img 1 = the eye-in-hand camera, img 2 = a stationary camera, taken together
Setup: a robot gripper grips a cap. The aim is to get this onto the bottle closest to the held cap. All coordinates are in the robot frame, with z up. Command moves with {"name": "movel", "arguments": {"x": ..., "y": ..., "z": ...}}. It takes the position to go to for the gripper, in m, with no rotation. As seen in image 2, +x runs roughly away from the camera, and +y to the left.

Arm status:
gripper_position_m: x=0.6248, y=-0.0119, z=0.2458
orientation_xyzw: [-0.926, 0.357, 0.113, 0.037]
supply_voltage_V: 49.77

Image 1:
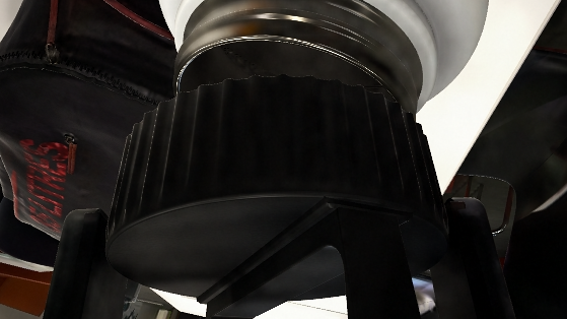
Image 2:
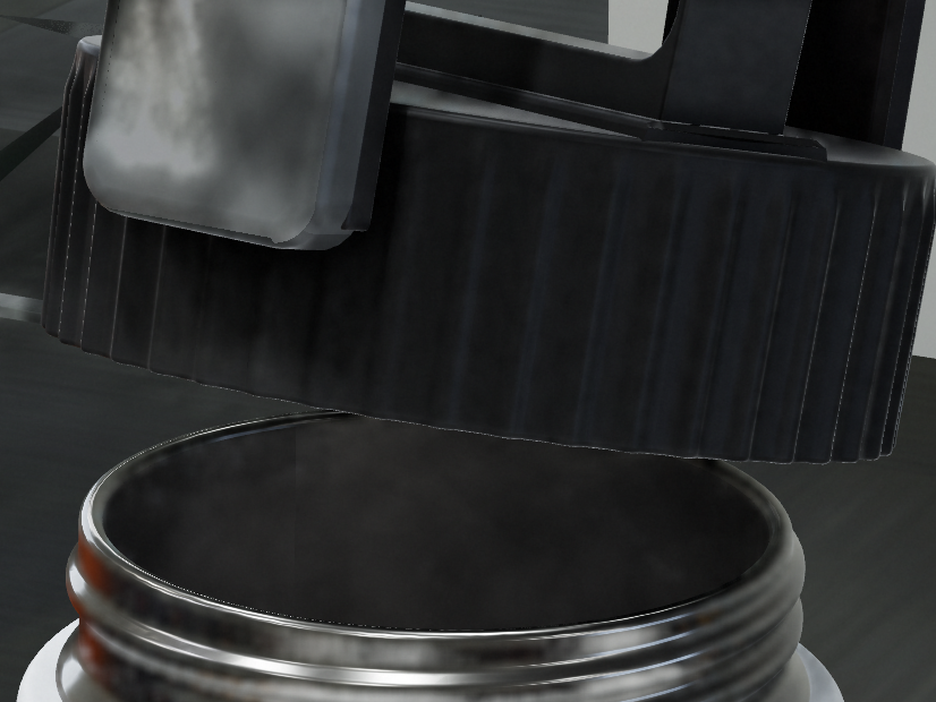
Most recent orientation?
[-0.926, 0.357, 0.113, 0.037]
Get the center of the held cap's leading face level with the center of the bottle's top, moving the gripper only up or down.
{"name": "movel", "arguments": {"x": 0.6248, "y": -0.0119, "z": 0.2349}}
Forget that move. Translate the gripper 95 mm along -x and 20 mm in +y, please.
{"name": "movel", "arguments": {"x": 0.5298, "y": 0.0081, "z": 0.2458}}
